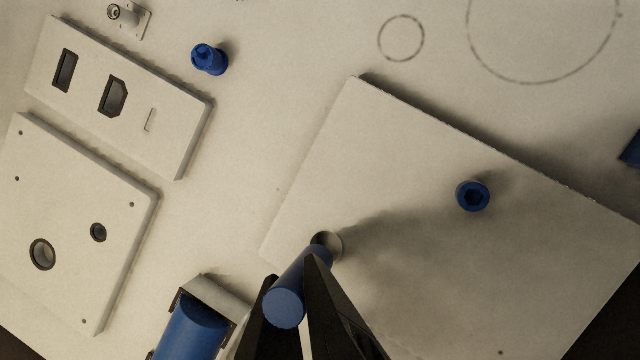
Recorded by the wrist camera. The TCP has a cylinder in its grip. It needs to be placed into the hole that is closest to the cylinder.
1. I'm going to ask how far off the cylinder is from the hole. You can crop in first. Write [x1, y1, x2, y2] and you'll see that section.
[260, 220, 370, 330]
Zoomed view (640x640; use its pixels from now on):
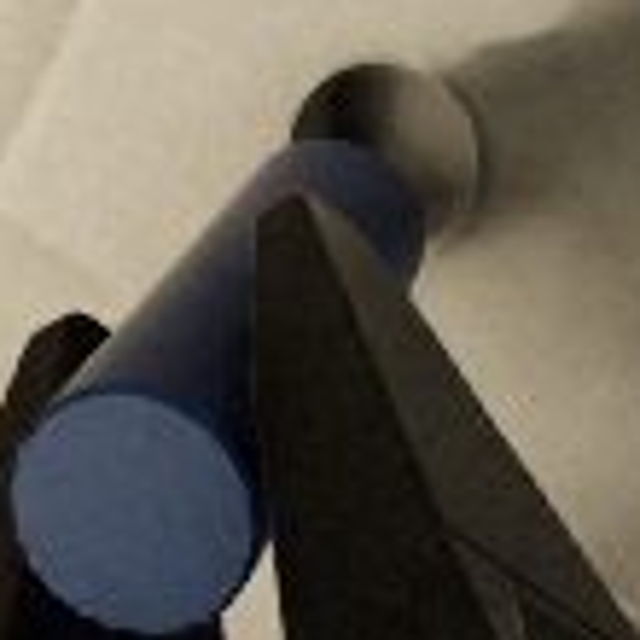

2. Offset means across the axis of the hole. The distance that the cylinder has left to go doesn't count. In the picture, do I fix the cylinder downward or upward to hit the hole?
Fix it upward in the picture.

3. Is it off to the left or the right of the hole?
left

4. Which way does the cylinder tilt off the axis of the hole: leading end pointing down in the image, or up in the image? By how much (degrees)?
0.6° up

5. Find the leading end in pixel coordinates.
(331, 230)

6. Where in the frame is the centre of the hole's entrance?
(383, 156)

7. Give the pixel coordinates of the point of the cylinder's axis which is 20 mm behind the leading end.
(265, 324)

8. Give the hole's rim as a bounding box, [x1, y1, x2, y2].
[290, 64, 476, 247]

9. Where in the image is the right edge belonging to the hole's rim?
(477, 163)

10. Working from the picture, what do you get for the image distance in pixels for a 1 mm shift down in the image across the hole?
11.0

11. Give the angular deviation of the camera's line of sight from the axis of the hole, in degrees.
21.5

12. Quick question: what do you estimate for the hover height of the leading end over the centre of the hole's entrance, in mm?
11.8

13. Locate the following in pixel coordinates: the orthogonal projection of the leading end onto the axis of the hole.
(352, 199)

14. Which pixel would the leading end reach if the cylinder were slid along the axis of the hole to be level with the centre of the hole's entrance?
(363, 185)

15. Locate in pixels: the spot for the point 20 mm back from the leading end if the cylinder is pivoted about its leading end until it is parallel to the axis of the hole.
(267, 321)
